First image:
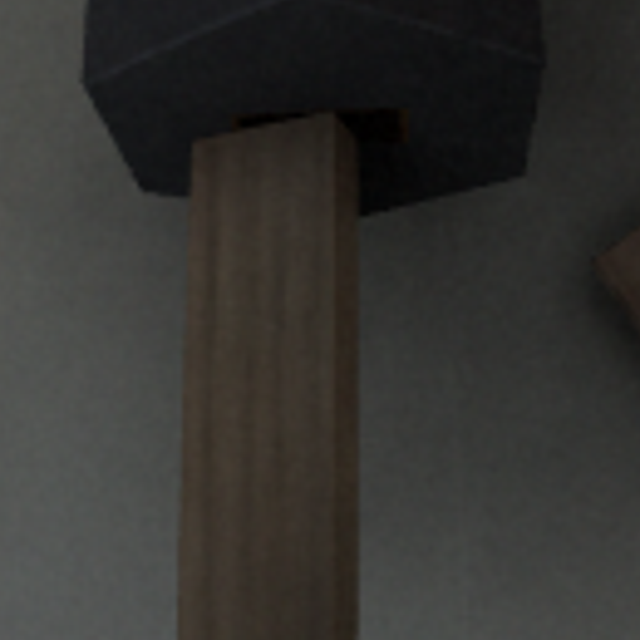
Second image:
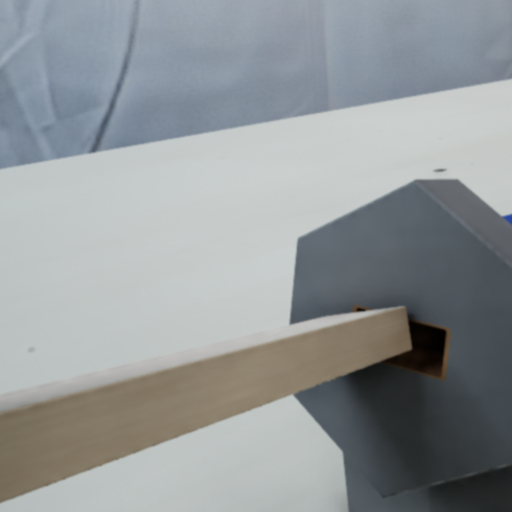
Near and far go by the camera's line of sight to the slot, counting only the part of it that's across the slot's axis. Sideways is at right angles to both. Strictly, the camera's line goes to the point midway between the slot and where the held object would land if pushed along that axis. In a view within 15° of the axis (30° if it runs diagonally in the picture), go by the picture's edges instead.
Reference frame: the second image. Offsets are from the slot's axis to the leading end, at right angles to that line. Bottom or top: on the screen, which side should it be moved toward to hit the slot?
bottom

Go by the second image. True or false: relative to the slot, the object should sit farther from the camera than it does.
False

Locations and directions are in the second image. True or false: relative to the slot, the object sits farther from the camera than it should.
True

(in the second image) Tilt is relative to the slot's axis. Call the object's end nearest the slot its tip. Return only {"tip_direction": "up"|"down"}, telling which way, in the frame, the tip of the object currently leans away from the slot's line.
{"tip_direction": "down"}

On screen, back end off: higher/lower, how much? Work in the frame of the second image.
Higher, 2°

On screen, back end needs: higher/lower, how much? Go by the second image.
Lower, 2°

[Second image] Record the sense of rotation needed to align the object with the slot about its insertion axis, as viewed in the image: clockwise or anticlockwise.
clockwise

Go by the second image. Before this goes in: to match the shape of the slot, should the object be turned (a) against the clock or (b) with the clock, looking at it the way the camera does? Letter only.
b
